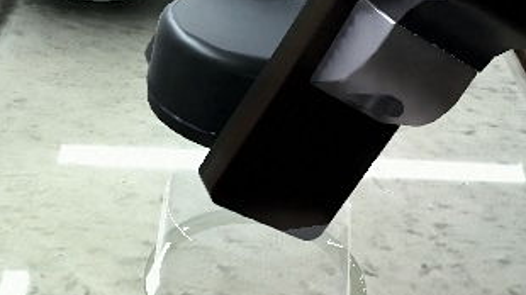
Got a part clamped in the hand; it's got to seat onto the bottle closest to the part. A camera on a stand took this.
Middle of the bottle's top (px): [256, 196]
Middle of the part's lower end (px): [255, 107]
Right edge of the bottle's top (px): [352, 204]
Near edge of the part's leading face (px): [252, 161]
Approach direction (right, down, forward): [0.01, 0.83, 0.56]
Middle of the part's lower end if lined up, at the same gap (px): [258, 170]
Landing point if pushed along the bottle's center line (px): [253, 131]
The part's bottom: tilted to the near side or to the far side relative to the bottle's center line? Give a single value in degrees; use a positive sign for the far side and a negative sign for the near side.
-8
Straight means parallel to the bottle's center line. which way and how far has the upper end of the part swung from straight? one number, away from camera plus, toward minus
+8°
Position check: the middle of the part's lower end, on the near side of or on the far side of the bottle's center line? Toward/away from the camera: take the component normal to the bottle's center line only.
Far side
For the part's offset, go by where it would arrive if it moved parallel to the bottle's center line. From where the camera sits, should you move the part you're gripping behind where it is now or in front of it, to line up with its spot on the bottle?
In front
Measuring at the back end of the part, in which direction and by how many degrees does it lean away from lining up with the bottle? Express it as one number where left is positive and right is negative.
-6°
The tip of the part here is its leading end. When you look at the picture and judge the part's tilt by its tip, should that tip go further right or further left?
The tip should go further right.
